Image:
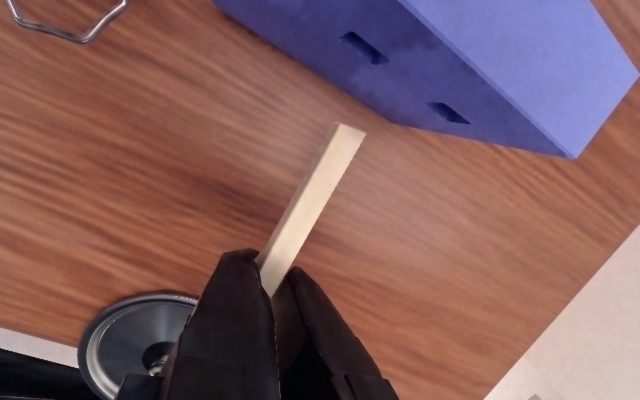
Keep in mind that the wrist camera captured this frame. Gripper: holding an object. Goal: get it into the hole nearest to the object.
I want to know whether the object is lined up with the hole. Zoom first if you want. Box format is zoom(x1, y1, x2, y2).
zoom(220, 20, 490, 290)
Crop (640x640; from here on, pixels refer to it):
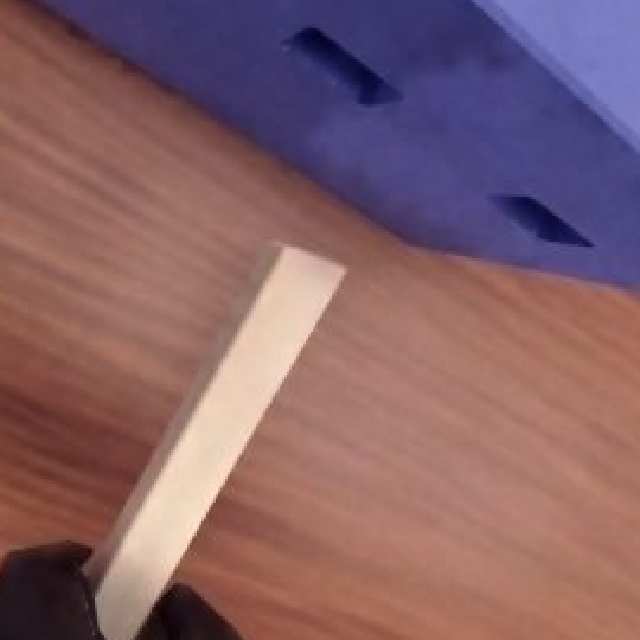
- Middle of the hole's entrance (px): (340, 70)
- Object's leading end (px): (312, 248)
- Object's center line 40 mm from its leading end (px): (145, 556)
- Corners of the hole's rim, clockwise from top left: (279, 44), (312, 24), (406, 98), (363, 107)
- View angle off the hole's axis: 72°
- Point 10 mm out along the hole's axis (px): (295, 156)
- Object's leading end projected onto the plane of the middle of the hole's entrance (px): (402, 85)
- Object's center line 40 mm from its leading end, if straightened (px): (145, 551)
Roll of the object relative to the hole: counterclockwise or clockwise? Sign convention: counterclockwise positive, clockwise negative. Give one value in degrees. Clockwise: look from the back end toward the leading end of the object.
-1
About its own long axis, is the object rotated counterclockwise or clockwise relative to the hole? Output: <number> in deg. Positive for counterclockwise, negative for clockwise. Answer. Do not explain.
-1
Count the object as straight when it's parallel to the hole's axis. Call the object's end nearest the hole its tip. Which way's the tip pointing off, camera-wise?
Away from the camera.
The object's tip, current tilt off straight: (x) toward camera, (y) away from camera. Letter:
y
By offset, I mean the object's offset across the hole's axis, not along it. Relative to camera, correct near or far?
Far
